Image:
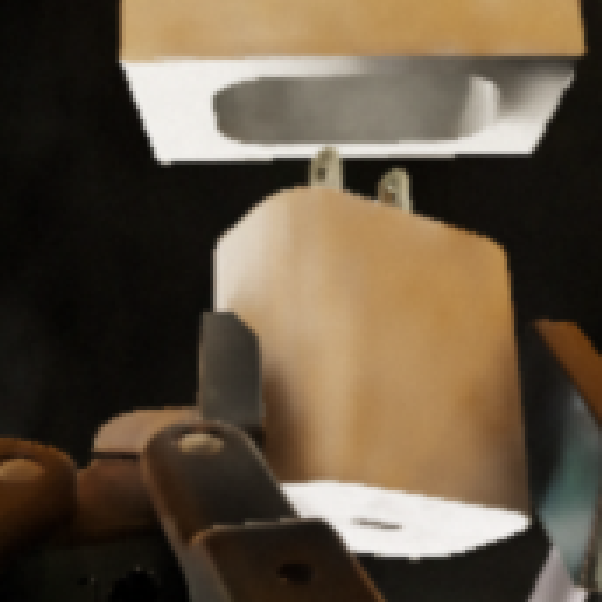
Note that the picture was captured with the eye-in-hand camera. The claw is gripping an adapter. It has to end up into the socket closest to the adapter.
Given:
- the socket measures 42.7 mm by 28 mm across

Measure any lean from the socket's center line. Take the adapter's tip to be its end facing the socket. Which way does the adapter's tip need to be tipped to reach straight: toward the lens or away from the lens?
Toward the lens, by 14°.

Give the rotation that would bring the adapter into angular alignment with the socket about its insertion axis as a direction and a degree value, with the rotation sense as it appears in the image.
anticlockwise 33 deg

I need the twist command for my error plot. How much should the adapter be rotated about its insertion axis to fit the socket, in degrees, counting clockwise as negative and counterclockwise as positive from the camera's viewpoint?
33°

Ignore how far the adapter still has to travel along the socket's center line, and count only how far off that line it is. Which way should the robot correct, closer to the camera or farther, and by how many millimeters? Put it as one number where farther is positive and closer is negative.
-6 mm

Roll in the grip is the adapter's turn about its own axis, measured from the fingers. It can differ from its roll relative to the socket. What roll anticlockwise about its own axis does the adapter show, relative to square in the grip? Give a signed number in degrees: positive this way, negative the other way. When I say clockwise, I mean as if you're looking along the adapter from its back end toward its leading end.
-26

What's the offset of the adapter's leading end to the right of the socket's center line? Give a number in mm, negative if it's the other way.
0

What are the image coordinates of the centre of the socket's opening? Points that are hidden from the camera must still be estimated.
(355, 111)

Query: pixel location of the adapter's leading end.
(358, 162)

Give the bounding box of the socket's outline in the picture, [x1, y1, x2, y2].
[213, 73, 499, 145]

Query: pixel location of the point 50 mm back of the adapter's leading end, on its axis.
(373, 471)

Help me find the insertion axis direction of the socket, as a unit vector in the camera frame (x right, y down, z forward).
[-0.01, -0.99, 0.15]

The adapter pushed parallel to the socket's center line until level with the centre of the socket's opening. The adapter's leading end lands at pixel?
(357, 126)

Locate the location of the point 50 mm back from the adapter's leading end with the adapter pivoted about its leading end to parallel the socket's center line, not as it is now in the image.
(370, 487)

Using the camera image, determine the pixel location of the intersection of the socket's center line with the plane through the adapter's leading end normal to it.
(357, 148)

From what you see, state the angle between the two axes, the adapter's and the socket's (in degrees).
14°
